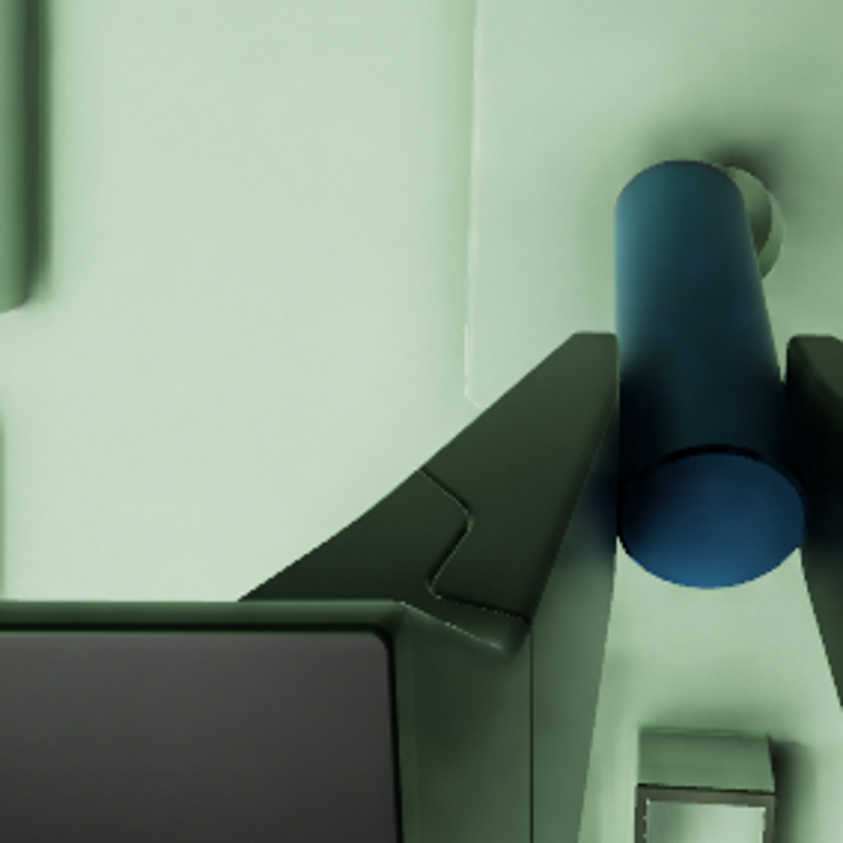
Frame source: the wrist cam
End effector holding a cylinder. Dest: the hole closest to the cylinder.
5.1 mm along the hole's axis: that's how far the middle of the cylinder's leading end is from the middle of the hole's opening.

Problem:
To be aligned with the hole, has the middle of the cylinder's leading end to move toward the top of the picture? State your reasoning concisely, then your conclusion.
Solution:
Leading end at (680, 216), hole at (715, 231)
Gap along the axis ≈ 5.1 mm
Pushed straight in, it lands at (679, 210)
Its miss has a component of 21.0 px toward the top of the picture
Scale that way ≈ 7.95 px/mm
Offset = 21.0 / 7.95 = 2.6 mm
Answer: no
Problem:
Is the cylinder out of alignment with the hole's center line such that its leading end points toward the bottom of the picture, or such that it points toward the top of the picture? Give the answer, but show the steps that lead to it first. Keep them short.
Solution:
Leading end at (680, 216)
30 mm back along its center line: (696, 373)
If it were straight, that would be at (684, 260)
The difference has a component of 118.0 px toward the bottom of the picture
At about 10.31 px/mm, that's 118.0 / 10.31 = 11.4 mm
Its tail end leans asin(11.4 / 30) = 22° that way, so its leading end points toward the top of the picture
Answer: up
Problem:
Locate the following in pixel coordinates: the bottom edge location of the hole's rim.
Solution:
(714, 298)
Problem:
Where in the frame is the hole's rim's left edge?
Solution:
(647, 231)
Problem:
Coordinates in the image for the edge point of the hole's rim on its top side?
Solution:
(715, 164)
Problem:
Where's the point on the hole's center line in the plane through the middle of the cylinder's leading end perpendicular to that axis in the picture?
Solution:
(717, 238)
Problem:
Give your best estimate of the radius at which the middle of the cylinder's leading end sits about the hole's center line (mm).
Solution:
5.2 mm
